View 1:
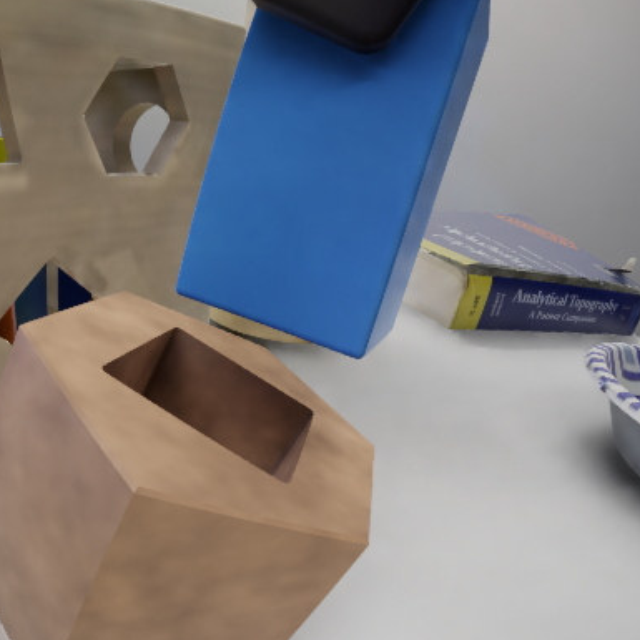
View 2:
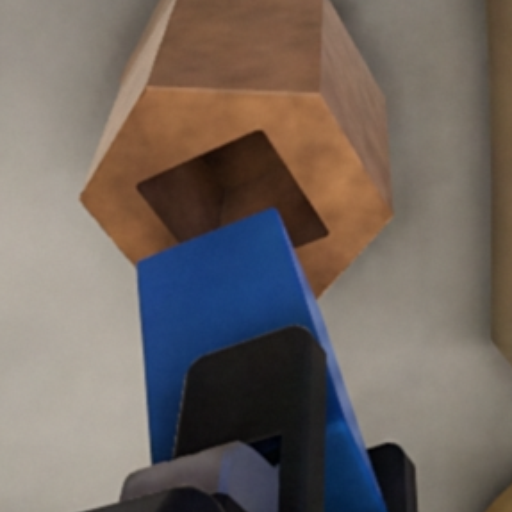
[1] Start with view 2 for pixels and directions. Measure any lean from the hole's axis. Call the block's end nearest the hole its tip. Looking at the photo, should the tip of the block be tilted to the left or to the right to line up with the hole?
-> To the right.
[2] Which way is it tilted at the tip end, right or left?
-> left
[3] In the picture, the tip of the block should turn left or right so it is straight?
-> right
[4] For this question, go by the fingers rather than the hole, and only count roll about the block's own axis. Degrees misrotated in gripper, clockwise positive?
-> +10°
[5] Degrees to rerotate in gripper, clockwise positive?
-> -10°
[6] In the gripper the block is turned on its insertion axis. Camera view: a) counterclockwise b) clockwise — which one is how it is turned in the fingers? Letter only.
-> b
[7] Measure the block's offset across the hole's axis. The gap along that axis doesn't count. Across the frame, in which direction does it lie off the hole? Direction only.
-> right
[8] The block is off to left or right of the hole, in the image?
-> Right
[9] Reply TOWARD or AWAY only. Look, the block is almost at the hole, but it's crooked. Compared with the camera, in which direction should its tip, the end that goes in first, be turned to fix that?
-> TOWARD
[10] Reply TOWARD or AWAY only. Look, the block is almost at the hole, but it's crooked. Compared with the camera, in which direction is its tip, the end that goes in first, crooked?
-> AWAY
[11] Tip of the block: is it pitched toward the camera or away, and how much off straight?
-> Away, 9°
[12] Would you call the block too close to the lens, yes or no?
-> No
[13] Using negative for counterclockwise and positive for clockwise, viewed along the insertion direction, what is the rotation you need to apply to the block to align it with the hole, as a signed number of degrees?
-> -10°
